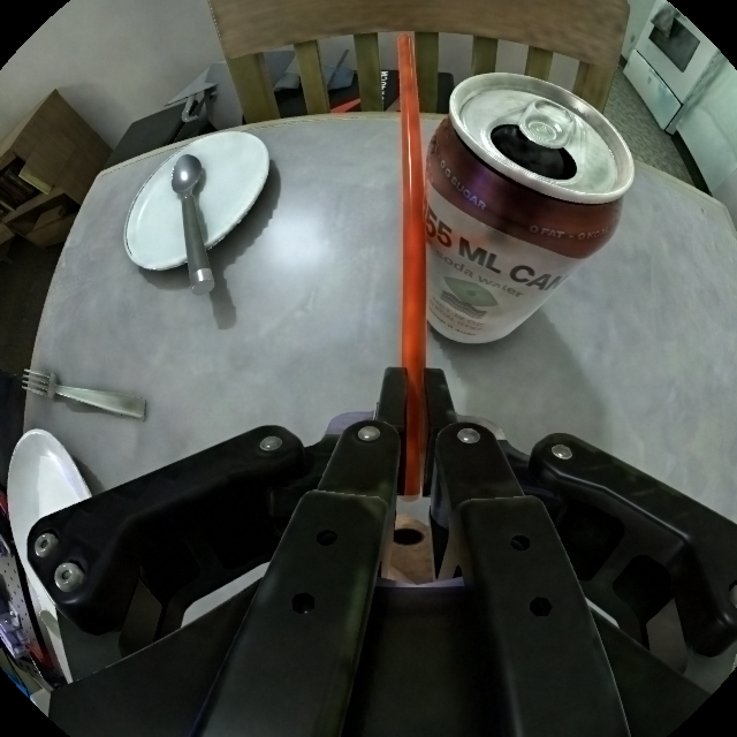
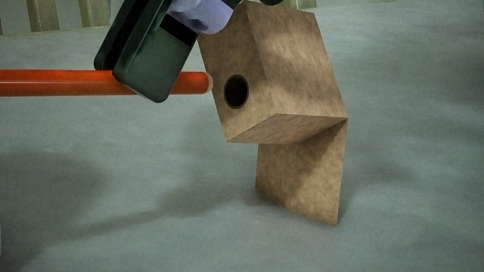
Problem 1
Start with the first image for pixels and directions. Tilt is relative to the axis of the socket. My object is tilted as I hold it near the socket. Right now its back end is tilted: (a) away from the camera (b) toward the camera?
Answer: a
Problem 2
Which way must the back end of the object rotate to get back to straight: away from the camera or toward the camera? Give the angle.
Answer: Toward the camera, 4°
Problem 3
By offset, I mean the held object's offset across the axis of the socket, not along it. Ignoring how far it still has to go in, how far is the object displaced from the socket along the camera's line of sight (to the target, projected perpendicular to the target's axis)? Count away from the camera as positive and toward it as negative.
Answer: -2.3 mm
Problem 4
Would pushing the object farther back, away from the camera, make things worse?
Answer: No
